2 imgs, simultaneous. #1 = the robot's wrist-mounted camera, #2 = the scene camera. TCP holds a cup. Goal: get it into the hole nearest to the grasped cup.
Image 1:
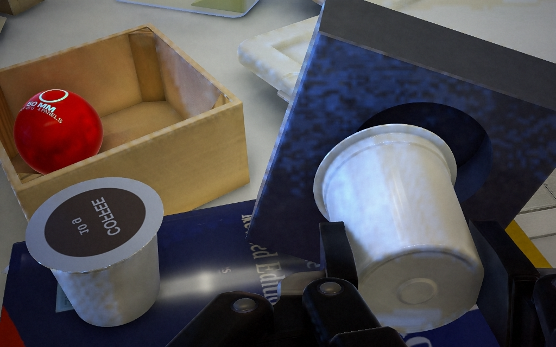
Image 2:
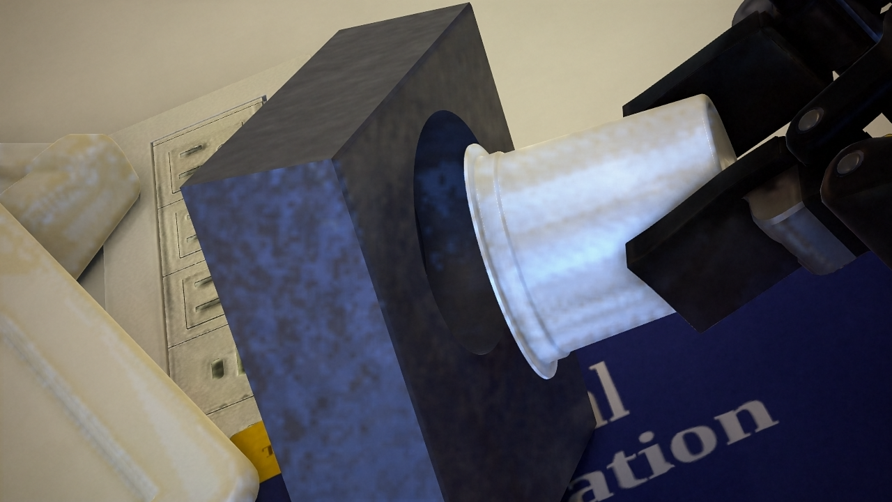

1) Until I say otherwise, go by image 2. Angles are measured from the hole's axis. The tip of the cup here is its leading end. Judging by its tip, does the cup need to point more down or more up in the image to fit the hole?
up
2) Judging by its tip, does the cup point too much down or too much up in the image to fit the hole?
down
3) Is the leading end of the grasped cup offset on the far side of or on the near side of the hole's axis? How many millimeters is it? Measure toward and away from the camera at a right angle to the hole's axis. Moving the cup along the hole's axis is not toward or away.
8.4 mm to the near side
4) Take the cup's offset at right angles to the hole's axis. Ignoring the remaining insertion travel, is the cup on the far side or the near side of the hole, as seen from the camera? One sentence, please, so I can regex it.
It is on the near side.
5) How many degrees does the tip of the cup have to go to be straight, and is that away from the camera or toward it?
8.4°, away from the camera
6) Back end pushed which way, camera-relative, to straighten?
Toward the camera.
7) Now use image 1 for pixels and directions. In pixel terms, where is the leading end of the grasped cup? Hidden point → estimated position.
(384, 183)
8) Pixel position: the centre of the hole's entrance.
(417, 162)
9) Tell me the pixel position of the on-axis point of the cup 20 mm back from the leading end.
(396, 225)
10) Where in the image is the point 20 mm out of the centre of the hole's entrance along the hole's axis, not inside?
(418, 201)
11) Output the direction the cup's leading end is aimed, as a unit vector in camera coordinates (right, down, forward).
[-0.04, -0.63, 0.77]
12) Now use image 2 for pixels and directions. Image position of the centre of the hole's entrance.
(464, 232)
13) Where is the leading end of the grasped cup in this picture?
(509, 261)
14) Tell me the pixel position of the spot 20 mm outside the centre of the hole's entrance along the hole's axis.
(557, 216)
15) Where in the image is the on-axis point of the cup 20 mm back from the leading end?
(605, 230)
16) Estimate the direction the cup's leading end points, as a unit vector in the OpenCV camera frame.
[-0.92, 0.31, 0.23]
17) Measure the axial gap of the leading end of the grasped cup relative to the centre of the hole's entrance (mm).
11.6
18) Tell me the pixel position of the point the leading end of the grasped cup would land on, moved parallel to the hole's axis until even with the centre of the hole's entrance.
(455, 270)
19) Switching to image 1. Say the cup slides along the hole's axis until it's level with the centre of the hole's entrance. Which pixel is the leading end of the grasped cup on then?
(385, 161)
